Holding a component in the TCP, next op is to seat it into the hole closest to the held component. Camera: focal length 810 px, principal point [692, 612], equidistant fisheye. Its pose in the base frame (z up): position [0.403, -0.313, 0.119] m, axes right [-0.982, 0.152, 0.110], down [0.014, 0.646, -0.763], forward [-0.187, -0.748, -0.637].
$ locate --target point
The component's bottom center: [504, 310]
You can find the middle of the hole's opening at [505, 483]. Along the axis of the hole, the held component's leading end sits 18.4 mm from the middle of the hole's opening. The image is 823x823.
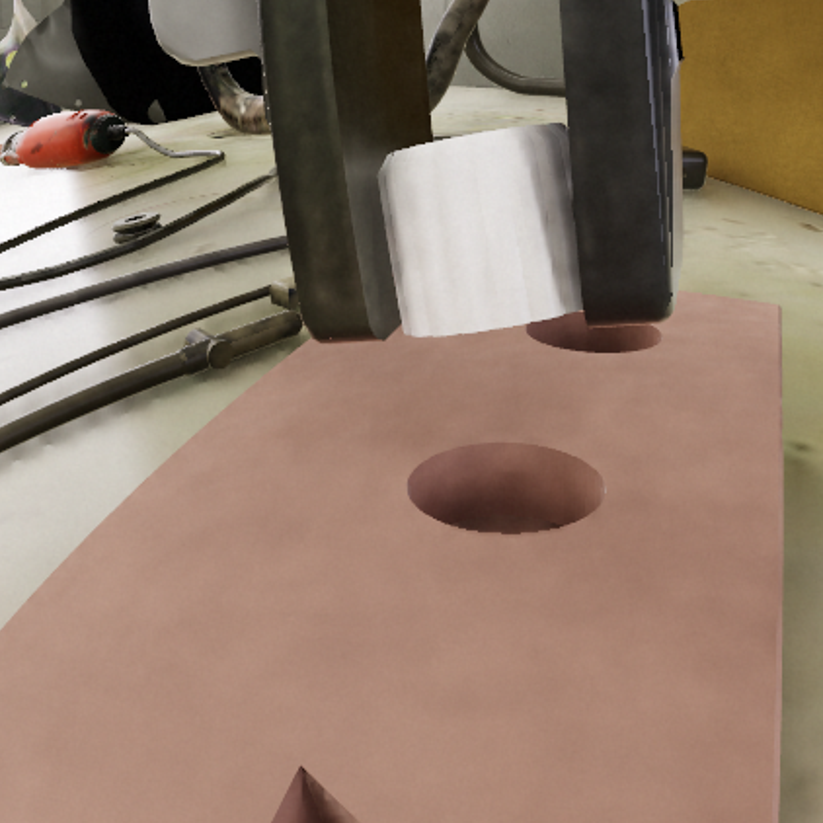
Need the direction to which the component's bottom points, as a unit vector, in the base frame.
[-0.18, 0.15, -0.97]
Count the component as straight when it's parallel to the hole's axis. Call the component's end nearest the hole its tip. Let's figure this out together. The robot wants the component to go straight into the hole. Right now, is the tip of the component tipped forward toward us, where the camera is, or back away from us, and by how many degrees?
Forward toward us, 9 degrees.
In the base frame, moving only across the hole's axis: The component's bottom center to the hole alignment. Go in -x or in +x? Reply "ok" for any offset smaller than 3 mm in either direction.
ok
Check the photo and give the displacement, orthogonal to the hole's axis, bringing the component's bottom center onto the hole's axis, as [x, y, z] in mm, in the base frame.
[0.0, -0.3, 0.0]
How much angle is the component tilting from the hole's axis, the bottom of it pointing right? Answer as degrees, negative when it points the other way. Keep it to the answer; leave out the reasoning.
10
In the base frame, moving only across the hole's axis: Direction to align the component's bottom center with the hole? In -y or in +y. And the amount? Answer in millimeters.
0 mm
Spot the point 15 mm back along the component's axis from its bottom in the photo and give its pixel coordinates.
[478, 147]
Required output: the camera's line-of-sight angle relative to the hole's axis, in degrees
59 deg
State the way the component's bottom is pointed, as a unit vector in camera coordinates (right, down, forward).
[0.09, 0.83, 0.54]
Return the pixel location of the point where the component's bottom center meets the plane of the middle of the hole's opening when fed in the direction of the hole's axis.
[505, 485]
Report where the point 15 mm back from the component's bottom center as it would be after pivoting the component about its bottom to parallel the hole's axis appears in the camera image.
[508, 145]
